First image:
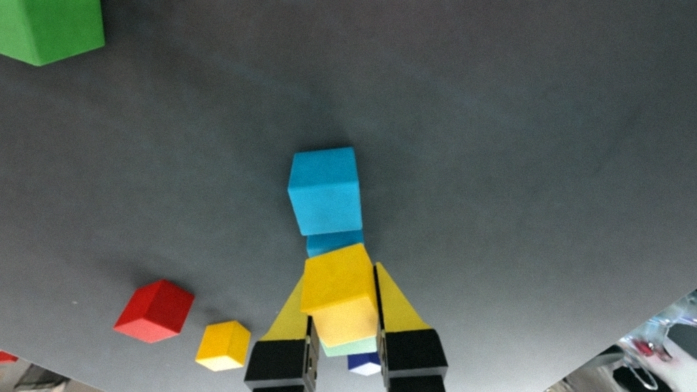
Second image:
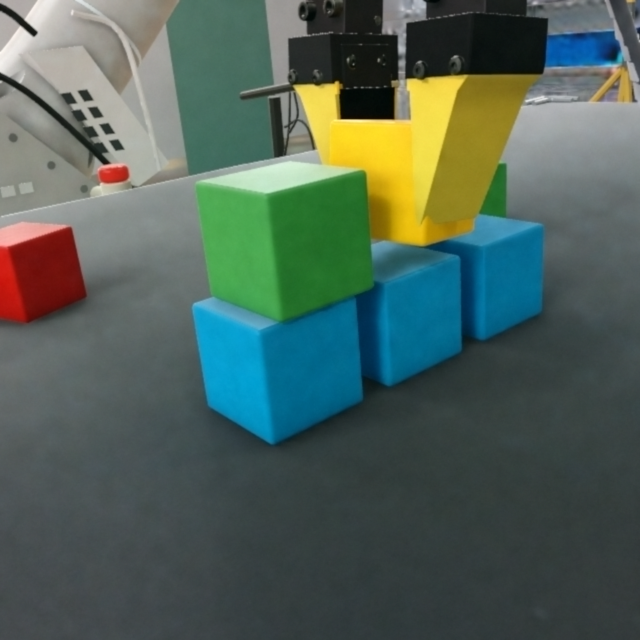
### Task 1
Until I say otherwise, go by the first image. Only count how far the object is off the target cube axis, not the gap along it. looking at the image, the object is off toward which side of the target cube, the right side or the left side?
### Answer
the right side
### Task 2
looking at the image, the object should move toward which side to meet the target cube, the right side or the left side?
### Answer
the left side
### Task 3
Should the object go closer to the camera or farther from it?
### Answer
Farther
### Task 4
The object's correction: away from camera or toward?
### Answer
Away from the camera.
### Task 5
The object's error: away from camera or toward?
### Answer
Toward the camera.
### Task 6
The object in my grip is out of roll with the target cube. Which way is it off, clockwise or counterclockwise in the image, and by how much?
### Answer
Counterclockwise, by 15°.
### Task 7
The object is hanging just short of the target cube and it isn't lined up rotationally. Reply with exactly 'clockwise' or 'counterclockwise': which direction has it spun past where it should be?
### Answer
counterclockwise
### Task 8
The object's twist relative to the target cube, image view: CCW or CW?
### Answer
CCW
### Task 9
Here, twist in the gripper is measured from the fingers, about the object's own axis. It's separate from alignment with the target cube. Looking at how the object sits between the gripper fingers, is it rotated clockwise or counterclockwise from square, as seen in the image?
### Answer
Counterclockwise
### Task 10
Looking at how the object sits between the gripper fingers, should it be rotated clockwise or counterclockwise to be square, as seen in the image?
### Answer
Clockwise
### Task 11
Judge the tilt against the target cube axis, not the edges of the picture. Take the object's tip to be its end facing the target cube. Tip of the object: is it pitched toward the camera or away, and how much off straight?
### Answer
Away, 8°
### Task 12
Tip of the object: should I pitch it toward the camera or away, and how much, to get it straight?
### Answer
Toward, 8°
